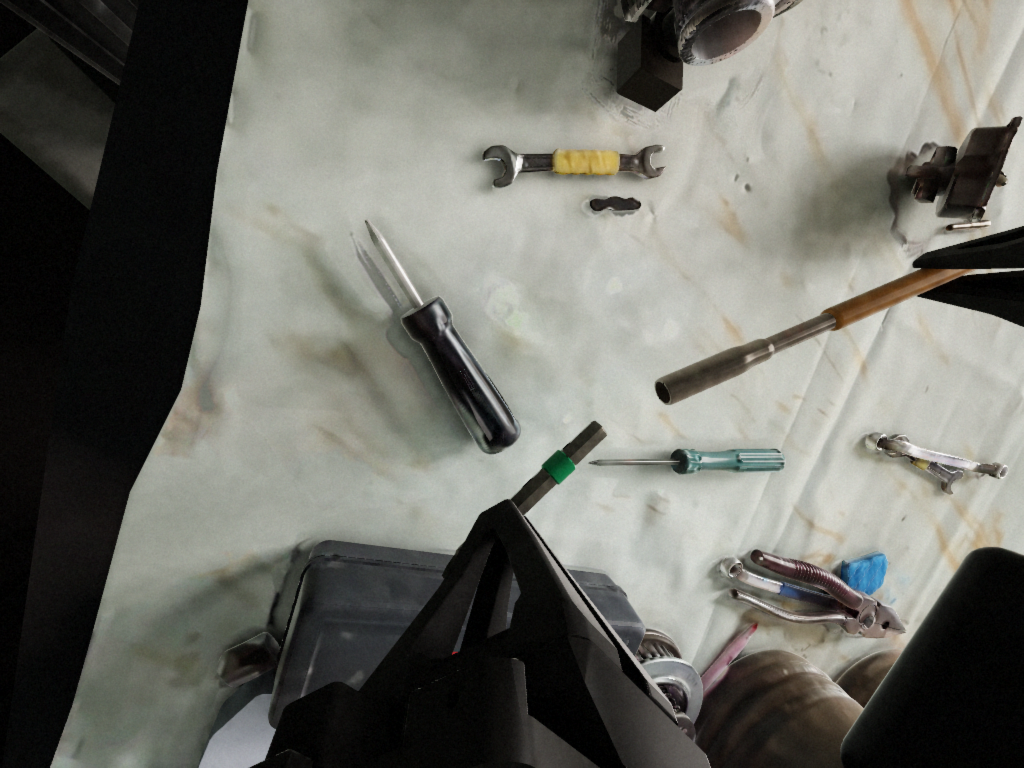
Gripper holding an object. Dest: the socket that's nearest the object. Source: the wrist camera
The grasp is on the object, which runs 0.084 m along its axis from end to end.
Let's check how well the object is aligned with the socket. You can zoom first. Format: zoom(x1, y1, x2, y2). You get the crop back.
zoom(530, 330, 730, 530)
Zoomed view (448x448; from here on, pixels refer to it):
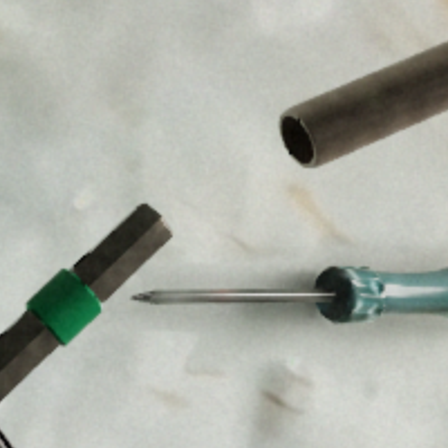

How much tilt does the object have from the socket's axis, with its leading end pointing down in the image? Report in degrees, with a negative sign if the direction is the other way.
-19

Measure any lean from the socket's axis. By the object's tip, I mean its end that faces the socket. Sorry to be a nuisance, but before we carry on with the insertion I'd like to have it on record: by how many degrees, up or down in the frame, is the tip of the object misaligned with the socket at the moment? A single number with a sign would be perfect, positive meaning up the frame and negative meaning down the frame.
+19°
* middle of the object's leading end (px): [157, 218]
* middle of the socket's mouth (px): [297, 140]
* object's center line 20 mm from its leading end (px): [78, 293]
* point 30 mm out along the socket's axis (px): [156, 200]
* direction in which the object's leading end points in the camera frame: [0.74, -0.66, 0.15]
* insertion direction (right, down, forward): [0.92, -0.36, 0.17]
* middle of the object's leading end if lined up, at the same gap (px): [149, 203]
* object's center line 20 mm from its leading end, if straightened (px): [58, 260]
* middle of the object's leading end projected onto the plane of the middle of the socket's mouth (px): [305, 153]
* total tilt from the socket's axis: 20 deg
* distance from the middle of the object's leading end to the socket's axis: 3.1 mm
